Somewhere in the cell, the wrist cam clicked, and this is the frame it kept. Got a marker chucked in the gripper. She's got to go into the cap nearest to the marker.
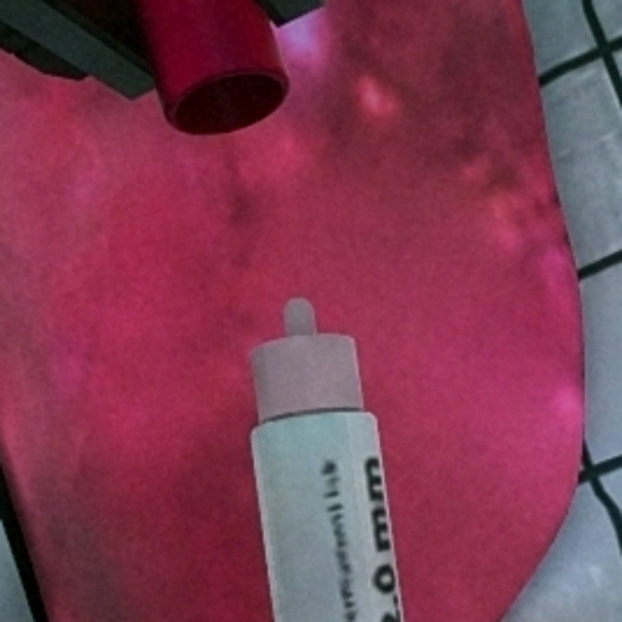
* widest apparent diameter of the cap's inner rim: 111 px
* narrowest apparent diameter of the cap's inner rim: 52 px
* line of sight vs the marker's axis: 74 degrees
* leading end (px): [296, 297]
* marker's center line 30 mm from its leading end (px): [329, 545]
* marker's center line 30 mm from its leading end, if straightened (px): [374, 535]
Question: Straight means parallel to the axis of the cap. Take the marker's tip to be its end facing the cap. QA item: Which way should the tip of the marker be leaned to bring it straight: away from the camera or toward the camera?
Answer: The tip should be leaned 2° toward the camera.
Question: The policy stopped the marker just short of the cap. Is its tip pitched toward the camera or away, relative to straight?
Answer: Its tip is pitched away from the camera.
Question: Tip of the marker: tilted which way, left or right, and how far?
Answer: 10° to the right
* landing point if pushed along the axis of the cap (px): [227, 87]
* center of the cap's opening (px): [229, 104]
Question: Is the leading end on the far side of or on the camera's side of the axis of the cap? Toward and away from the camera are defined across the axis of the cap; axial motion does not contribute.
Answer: camera's side
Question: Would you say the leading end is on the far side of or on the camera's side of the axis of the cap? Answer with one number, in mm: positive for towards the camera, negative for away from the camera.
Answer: +4
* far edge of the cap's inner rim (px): [237, 128]
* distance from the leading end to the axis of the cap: 4 mm
